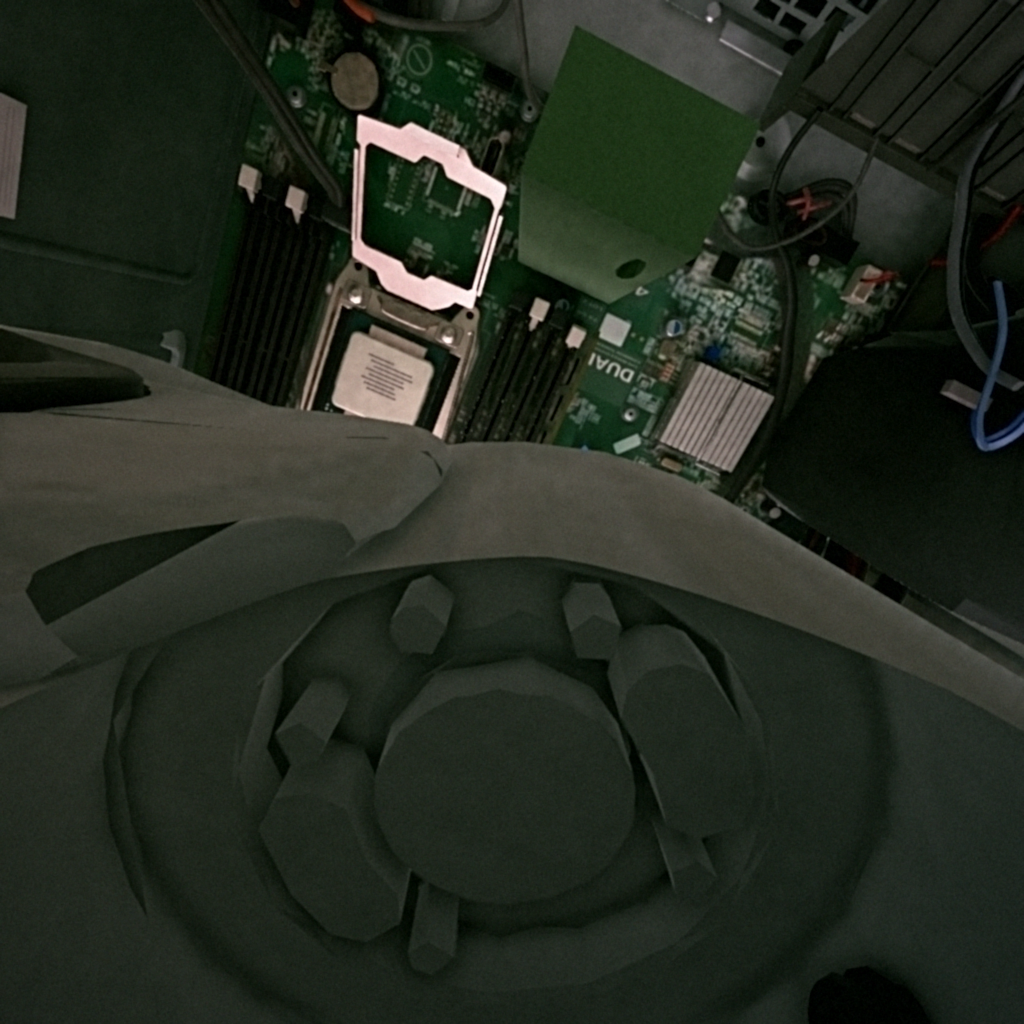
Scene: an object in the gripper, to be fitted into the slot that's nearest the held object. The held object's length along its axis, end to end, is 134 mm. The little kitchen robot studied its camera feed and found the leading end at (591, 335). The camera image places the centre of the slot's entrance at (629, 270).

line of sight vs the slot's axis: 78.2°
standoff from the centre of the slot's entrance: 23.4 mm
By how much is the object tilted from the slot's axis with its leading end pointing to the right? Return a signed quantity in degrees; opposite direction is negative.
-0.2
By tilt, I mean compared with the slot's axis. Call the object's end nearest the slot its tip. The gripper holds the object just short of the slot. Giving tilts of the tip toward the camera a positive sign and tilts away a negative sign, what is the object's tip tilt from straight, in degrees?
-5.7°
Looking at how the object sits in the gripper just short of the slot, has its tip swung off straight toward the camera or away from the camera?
Its tip has swung 5.7° away from the camera.
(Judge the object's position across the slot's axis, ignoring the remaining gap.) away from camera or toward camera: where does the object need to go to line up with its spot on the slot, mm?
away from camera, 2.8 mm
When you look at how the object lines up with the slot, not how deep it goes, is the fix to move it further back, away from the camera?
Yes
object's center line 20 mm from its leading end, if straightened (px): (565, 392)
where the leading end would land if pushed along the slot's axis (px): (623, 264)
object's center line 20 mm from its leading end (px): (565, 392)
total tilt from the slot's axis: 5.7°
